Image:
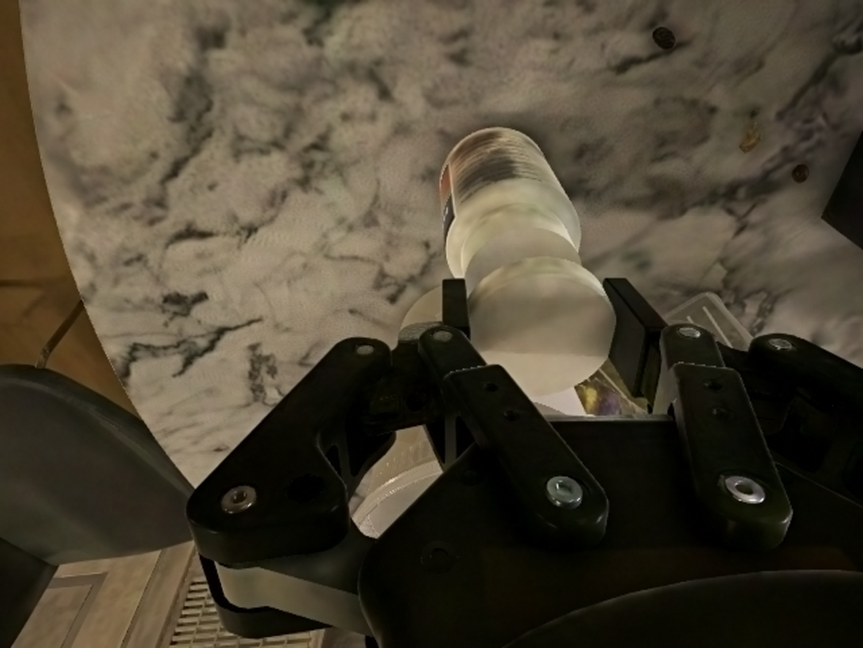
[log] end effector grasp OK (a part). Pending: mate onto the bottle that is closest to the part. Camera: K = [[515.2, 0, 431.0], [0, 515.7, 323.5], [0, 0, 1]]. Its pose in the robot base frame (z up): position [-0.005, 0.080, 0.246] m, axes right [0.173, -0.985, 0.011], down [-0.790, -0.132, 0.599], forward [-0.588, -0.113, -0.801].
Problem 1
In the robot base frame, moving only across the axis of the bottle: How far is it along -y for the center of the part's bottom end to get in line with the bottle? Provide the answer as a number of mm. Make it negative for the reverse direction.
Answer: -1

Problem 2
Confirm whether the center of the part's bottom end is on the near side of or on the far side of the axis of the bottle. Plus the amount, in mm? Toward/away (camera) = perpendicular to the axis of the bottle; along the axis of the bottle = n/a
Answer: 3 mm to the far side

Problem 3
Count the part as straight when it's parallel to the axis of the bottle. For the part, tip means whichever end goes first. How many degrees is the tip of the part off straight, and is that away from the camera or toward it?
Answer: 2°, away from the camera

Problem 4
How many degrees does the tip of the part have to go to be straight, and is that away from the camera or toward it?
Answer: 2°, toward the camera

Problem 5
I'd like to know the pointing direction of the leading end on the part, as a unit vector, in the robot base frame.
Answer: [-0.03, -0.01, -1.00]

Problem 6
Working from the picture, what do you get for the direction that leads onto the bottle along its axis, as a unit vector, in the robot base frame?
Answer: [0.00, 0.00, -1.00]

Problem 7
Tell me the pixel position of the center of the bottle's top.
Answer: x=522, y=281

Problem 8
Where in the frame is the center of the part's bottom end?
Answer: x=533, y=321

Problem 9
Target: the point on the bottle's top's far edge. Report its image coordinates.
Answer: x=535, y=325

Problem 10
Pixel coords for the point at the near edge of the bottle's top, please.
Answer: x=508, y=230

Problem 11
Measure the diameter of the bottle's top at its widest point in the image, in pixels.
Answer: 121

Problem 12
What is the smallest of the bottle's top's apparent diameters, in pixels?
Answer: 97

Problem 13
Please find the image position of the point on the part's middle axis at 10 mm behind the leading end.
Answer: x=539, y=340

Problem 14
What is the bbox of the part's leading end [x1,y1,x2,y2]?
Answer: [460, 256, 607, 377]

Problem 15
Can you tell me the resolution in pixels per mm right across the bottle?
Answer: 2.9

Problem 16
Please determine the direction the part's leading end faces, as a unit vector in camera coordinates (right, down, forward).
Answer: [-0.01, -0.58, 0.82]

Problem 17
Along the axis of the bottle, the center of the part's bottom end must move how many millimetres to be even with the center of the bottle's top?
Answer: 20 mm

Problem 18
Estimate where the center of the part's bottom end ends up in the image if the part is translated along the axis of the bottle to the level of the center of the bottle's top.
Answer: x=524, y=288

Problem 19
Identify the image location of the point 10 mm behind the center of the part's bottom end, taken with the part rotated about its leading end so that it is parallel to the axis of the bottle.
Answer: x=539, y=341

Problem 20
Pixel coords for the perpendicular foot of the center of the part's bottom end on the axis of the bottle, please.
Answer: x=532, y=314
